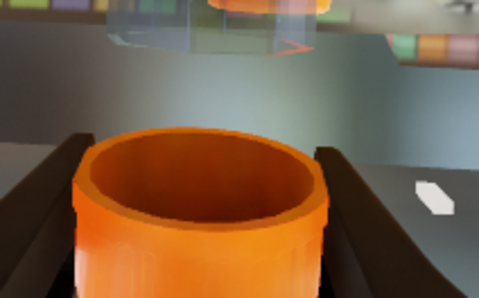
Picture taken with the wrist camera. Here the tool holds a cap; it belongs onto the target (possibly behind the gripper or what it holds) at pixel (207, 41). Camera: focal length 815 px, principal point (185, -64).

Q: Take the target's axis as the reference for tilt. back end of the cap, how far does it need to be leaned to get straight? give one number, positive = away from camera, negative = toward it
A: -8°
